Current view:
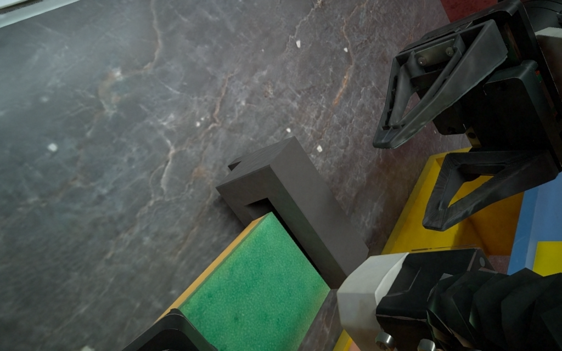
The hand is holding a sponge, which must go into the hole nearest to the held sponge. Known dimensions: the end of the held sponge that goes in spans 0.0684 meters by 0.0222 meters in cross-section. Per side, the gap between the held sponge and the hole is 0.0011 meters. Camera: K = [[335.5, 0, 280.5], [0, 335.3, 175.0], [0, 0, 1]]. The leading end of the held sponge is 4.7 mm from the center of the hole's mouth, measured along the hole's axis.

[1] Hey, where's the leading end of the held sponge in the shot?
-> (291, 254)
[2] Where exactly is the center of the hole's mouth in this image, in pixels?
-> (283, 240)
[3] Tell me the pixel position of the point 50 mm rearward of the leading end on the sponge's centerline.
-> (250, 309)
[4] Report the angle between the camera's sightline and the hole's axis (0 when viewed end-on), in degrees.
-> 53 deg
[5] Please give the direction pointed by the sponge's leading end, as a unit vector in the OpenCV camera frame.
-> [0.50, -0.49, 0.71]
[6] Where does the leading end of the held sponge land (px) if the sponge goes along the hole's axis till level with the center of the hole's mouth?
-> (294, 249)
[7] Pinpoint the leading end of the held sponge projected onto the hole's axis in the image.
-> (280, 244)
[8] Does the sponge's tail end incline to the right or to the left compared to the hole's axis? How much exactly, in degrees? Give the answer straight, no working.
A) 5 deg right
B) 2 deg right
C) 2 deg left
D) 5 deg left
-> D
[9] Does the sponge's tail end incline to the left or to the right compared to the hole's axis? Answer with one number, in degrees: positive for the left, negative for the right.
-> 5
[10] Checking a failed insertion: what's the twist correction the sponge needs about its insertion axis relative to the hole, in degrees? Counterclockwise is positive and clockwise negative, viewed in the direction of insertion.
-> -7°
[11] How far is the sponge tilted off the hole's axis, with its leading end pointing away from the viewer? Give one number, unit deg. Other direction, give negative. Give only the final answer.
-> 0
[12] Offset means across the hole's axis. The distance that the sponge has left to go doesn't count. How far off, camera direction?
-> 2 mm too far from the camera.
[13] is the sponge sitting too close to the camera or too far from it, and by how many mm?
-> too far from the camera, 2 mm
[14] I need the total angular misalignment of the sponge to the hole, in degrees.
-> 5 deg
